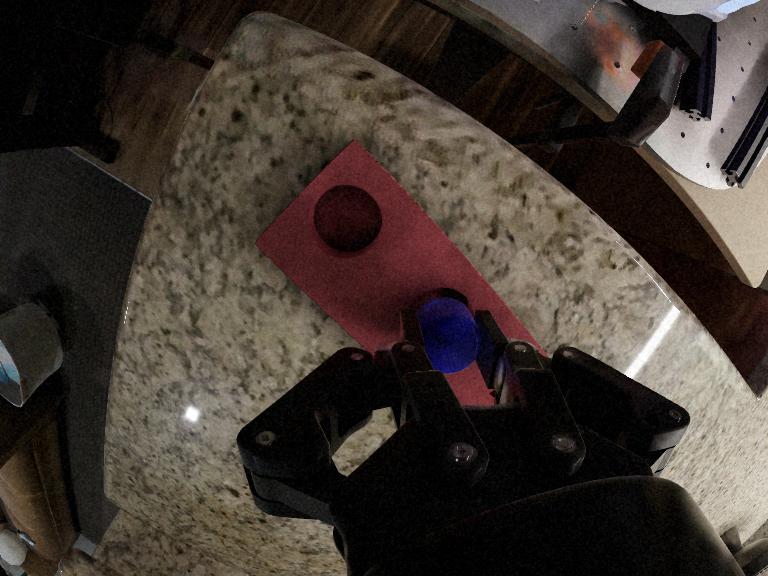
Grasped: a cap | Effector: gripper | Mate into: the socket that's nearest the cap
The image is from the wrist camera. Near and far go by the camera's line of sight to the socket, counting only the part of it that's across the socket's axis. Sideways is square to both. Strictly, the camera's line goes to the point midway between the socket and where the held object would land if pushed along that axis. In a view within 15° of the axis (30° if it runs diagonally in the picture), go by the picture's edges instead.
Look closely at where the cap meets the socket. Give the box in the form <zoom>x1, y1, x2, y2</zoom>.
<zoom>370, 270, 490, 390</zoom>
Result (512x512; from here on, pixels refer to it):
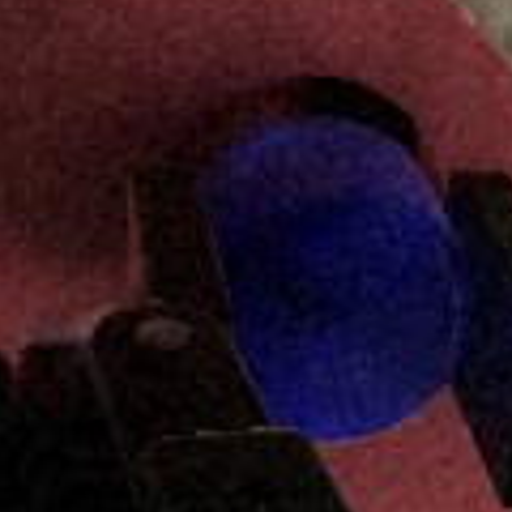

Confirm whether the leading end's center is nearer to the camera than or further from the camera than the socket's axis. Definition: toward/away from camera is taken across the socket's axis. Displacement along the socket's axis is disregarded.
further
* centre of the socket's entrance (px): [300, 214]
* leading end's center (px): [308, 238]
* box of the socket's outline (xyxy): [154, 74, 443, 343]
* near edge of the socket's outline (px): [256, 83]
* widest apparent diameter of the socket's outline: 292 px
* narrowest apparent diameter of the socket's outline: 263 px
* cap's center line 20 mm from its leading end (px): [336, 319]
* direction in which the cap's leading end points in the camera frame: [-0.01, -0.33, 0.94]
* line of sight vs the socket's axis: 25°
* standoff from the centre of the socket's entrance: 3 mm
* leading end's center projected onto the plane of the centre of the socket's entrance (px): [304, 227]
